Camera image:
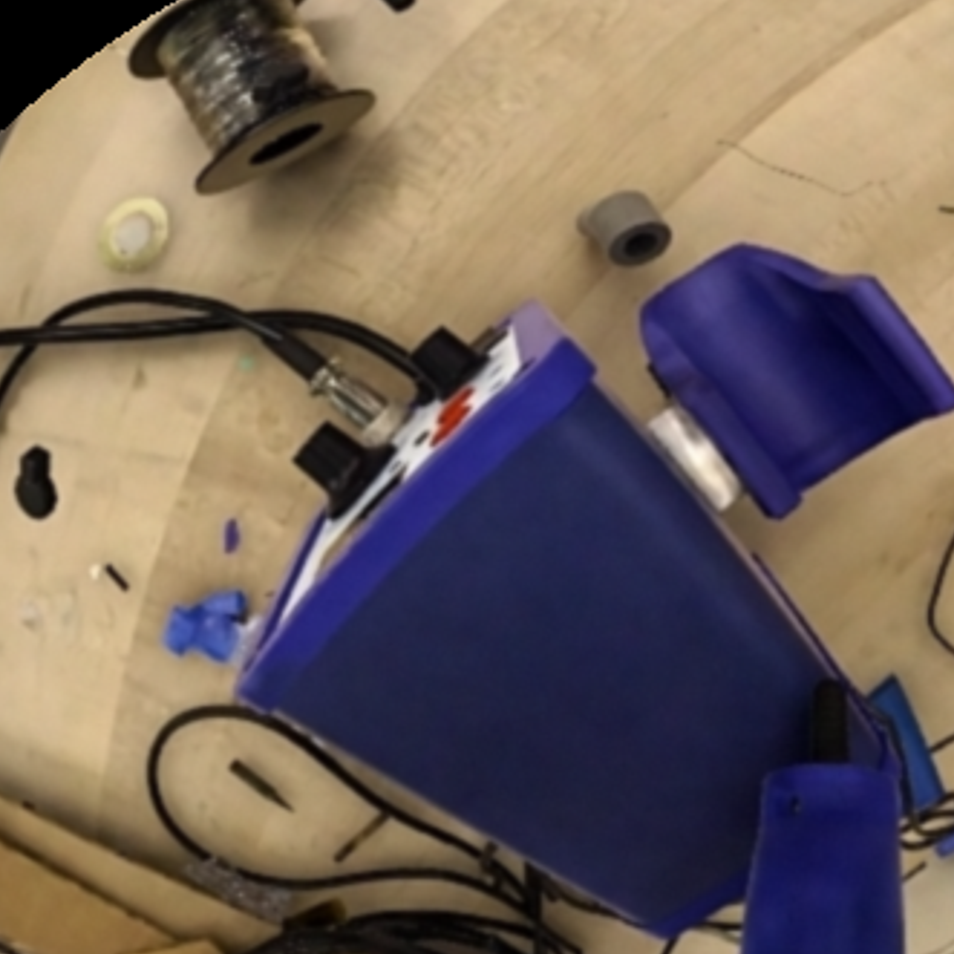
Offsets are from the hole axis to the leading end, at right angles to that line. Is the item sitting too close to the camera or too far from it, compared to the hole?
Too far

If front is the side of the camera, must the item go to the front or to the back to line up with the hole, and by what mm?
To the front, 4.4 mm.

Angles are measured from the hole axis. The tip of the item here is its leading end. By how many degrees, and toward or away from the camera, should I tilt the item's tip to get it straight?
21 degrees, toward the camera.

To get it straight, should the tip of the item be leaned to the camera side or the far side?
Lean it 21° to the camera side.

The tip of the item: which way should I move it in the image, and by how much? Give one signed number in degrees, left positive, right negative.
21°

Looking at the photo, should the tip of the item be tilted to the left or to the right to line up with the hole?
To the left.

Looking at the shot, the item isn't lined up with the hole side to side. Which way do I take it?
Right

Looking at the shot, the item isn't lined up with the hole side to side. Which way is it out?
Left

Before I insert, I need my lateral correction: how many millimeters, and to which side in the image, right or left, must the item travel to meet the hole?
8.4 mm, right
